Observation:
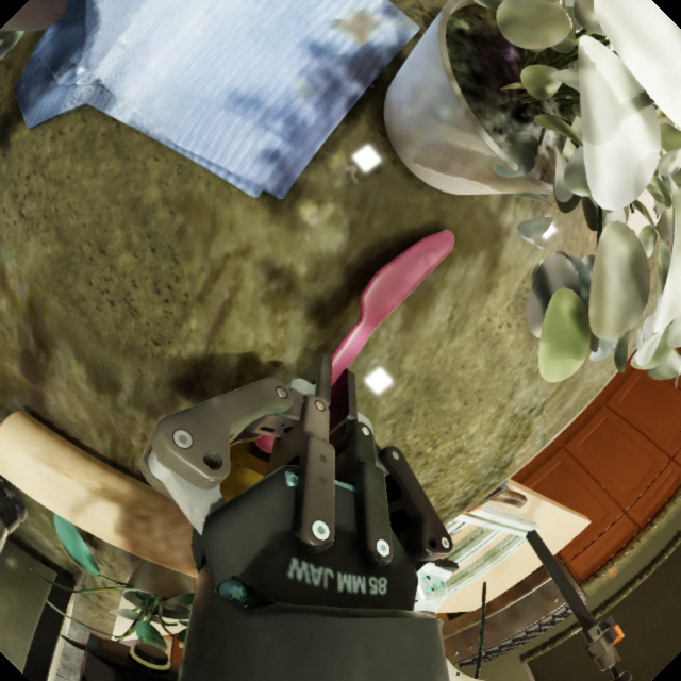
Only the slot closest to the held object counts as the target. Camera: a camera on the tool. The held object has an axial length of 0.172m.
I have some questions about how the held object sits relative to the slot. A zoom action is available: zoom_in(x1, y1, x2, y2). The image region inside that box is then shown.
zoom_in(200, 390, 310, 500)
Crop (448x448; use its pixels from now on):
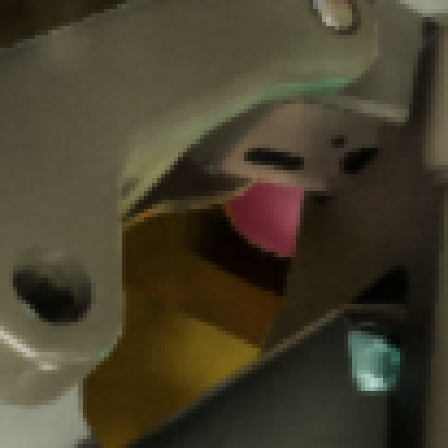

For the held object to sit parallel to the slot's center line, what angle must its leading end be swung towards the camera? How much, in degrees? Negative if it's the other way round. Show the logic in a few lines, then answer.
If it were straight, the held object would be seen about 54° from end-on
It's seen about 67° from end-on
Its back end leans 67 - 54 = 13° further from the camera, so its leading end points nearer to the camera
Answer: -13

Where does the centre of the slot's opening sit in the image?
(244, 254)

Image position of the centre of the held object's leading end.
(254, 245)

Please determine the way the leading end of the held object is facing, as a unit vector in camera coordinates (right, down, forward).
[-0.63, 0.77, -0.02]

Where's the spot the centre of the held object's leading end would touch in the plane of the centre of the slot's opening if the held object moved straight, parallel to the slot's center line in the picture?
(247, 254)

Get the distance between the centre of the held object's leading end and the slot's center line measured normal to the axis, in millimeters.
0.4
